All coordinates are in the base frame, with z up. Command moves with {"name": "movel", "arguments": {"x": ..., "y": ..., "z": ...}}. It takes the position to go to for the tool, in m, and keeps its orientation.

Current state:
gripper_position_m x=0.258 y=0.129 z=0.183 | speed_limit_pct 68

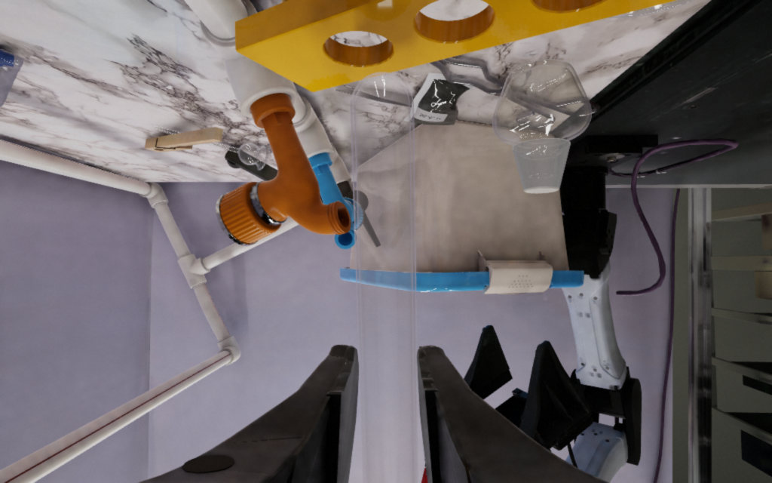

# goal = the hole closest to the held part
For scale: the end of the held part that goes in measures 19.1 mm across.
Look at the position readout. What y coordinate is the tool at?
0.129 m

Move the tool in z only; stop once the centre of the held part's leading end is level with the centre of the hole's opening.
{"name": "movel", "arguments": {"x": 0.258, "y": 0.129, "z": 0.173}}

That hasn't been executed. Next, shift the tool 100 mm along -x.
{"name": "movel", "arguments": {"x": 0.158, "y": 0.129, "z": 0.183}}
